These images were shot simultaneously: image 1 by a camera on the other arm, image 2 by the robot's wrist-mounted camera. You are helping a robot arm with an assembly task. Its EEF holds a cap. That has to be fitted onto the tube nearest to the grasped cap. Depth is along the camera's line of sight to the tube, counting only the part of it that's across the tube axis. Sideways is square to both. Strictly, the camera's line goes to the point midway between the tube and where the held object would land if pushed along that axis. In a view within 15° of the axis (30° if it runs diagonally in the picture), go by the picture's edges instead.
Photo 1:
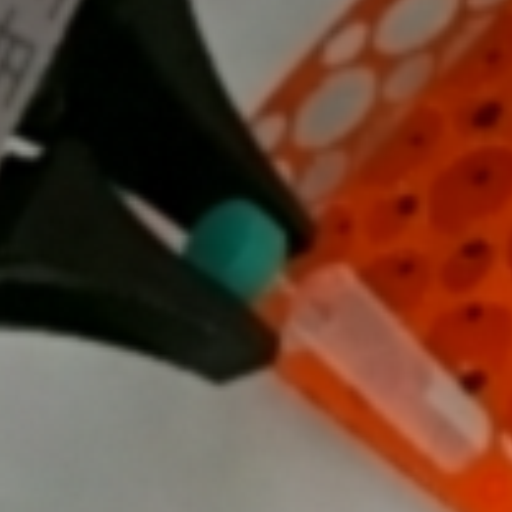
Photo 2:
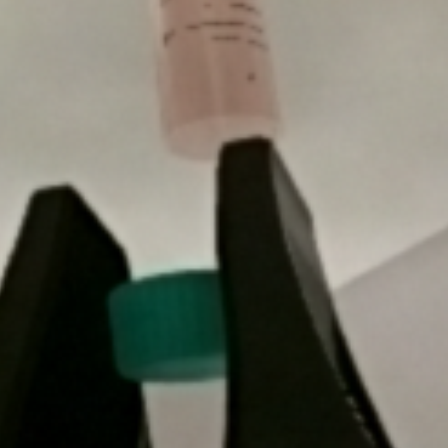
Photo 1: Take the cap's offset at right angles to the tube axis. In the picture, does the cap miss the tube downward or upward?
It misses downward in the picture.
